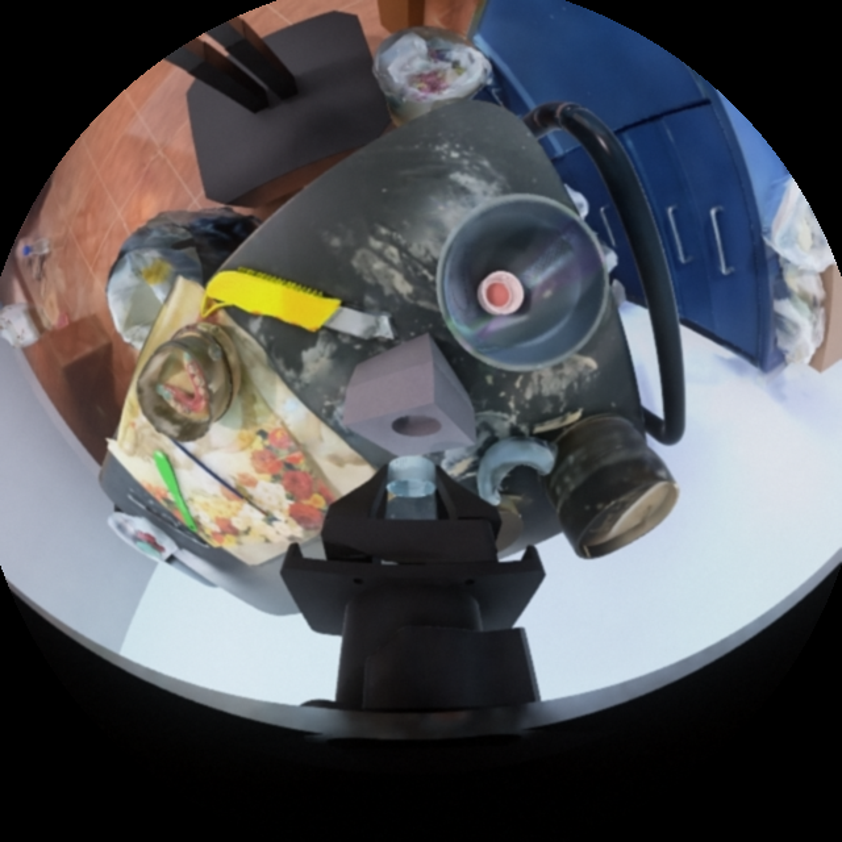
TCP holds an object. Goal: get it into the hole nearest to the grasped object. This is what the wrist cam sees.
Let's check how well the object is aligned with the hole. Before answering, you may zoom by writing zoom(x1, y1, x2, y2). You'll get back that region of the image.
zoom(340, 400, 480, 540)
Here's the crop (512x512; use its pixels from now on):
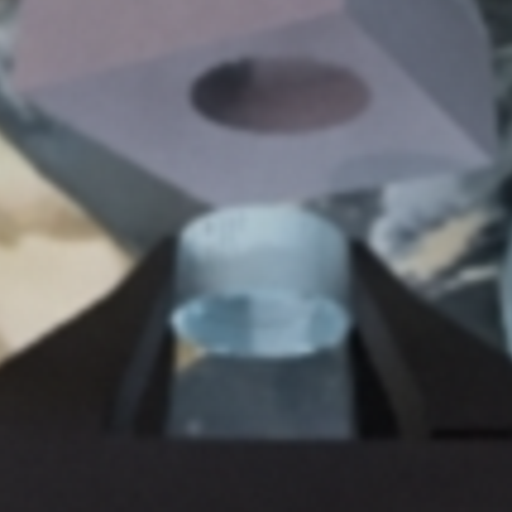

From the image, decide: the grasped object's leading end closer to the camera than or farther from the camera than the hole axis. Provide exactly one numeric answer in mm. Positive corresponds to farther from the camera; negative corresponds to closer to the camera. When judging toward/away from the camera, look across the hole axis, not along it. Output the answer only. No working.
5.7

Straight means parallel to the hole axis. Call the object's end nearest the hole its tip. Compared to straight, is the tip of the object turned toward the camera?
No

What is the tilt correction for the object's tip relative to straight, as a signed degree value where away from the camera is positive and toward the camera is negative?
-9°
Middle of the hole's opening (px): [280, 98]
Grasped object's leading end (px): [262, 242]
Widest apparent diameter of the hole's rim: 183 px
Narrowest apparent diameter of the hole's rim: 77 px
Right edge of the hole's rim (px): [371, 99]
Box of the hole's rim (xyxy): [189, 56, 372, 134]
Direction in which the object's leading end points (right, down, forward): [-0.01, -0.83, 0.56]
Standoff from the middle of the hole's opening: 25.6 mm
